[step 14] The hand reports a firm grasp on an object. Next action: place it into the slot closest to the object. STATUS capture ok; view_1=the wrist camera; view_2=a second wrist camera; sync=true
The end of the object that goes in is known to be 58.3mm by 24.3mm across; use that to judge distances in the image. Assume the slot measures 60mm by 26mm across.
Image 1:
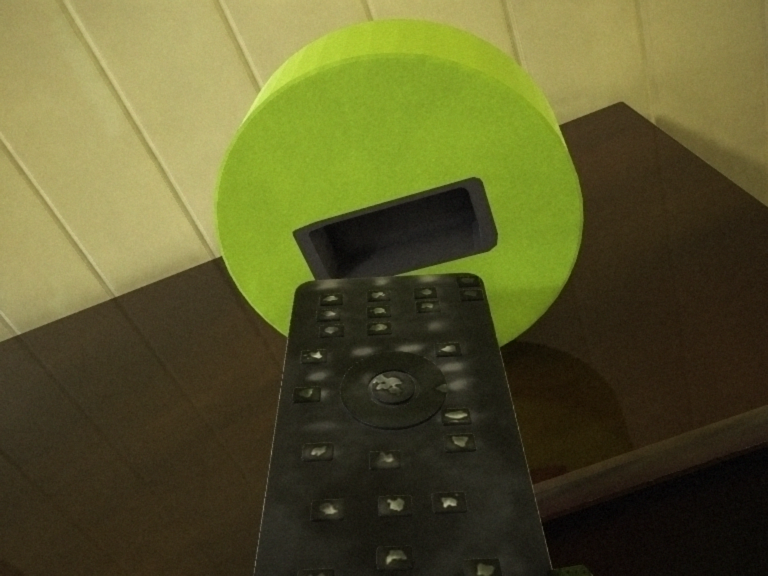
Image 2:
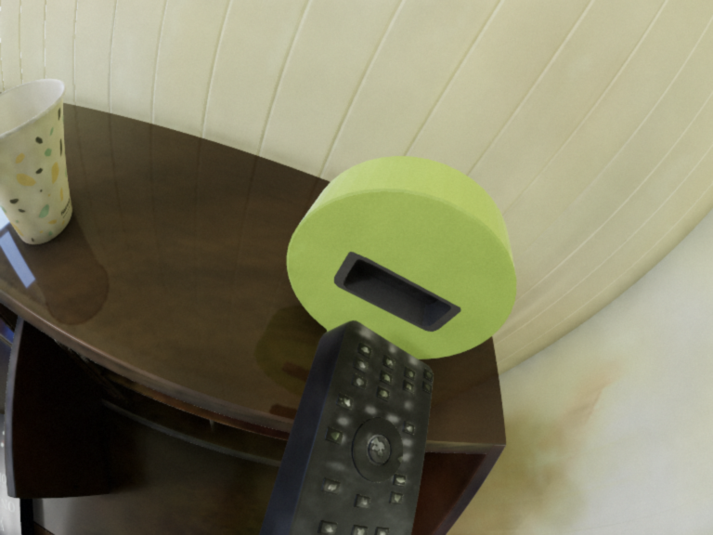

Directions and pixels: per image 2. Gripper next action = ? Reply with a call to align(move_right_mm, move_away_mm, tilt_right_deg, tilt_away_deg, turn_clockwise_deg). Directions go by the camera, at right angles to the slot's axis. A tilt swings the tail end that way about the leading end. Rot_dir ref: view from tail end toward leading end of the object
align(1.2, -1.0, -3, -3, -17)
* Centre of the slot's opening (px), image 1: (395, 238)
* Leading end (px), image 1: (389, 302)
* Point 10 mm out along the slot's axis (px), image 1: (394, 253)
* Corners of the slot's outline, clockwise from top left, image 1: (306, 230), (466, 185), (485, 246), (333, 285)
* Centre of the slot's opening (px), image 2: (396, 296)
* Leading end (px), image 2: (380, 350)
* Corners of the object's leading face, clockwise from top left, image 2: (324, 331), (353, 316), (432, 366), (401, 376)
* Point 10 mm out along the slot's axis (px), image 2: (393, 309)
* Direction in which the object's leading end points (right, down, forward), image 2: [0.20, -0.71, 0.67]
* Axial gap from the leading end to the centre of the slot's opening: 36.4 mm
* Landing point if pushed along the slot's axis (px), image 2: (394, 297)
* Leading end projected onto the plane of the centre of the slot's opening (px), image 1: (395, 242)
